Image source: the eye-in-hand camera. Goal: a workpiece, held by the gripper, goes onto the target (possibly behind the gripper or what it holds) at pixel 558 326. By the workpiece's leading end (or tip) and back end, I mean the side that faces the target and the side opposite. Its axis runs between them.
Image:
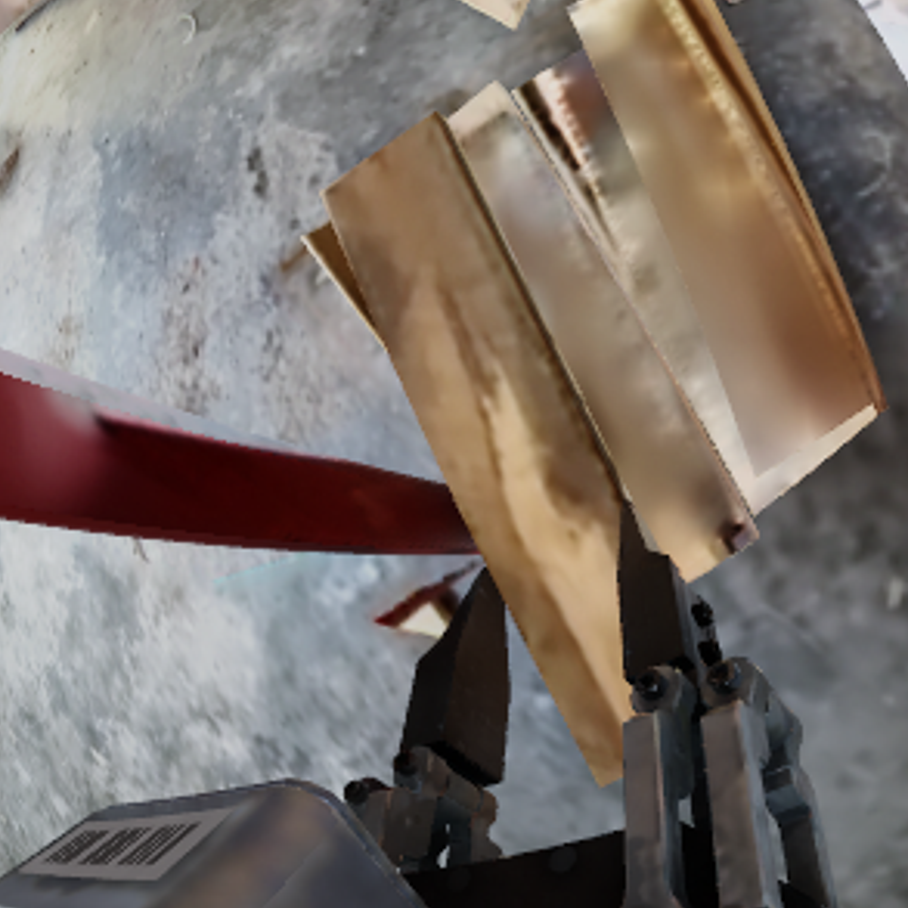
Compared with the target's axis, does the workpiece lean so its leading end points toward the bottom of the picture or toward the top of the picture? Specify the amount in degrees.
1.4° up
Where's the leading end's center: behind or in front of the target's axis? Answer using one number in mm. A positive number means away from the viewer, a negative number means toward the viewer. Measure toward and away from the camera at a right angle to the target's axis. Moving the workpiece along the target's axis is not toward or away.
-24.9
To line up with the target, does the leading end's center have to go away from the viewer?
Yes
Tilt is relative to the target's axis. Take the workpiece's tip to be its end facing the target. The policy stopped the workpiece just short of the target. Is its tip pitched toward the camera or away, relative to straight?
Its tip is pitched away from the camera.
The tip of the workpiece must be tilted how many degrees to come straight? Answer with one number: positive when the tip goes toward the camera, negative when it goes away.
+3.8°
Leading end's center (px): (524, 440)
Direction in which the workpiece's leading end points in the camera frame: [0.38, 0.12, 0.92]
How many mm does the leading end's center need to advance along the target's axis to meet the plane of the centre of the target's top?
Hard to tell at this size: about 51 to 79 mm. A closer look would settle it.
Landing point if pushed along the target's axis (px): (606, 436)
